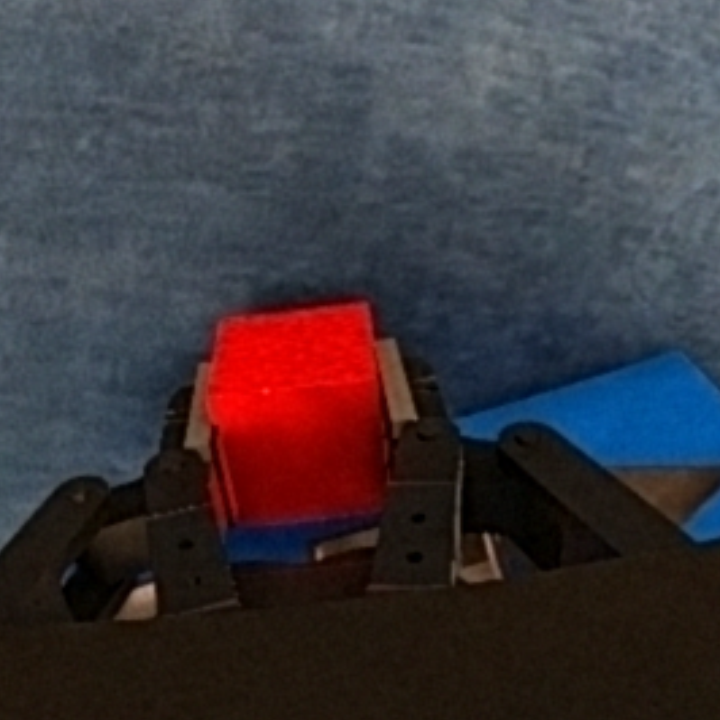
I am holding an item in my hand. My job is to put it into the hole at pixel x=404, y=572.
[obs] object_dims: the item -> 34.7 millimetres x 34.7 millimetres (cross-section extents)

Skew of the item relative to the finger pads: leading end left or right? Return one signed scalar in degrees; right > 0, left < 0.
0

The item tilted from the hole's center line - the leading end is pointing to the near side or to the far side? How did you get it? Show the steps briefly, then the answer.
If it were straight, the item would be seen about 61° from end-on
It's seen about 53° from end-on
Its back end leans 61 - 53 = 8° to the near side, so its leading end points to the far side
=> far side

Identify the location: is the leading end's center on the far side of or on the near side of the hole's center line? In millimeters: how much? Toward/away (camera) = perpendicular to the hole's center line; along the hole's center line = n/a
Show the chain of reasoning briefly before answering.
Leading end at (312, 473), hole at (404, 572)
Gap along the axis ≈ 16.7 mm
Pushed straight in, it lands at (332, 529)
Its miss has a component of 64.5 px to the far side
Scale that way ≈ 2.43 px/mm
Offset = 64.5 / 2.43 = 26.5 mm
=> 26.5 mm to the far side

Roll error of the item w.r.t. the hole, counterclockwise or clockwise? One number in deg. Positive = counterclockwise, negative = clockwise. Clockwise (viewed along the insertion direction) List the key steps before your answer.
Across its leading end, its midline runs from (240, 480) to (385, 465)
Matched to the hole, that would run from (240, 482) to (384, 464)
So it's rolled about 2° clockwise
=> -2

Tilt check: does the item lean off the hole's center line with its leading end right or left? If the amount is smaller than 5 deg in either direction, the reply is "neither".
left

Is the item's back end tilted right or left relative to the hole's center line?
right

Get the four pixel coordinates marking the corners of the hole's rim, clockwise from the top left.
(316, 544), (476, 500), (510, 605), (318, 654)

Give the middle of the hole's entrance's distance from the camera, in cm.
19.1 cm

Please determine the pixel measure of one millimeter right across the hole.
4.5

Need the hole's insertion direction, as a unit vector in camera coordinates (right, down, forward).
[0.32, 0.89, 0.32]

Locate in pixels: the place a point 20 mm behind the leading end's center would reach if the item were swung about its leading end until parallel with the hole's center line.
(286, 401)

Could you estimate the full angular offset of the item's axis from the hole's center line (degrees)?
12
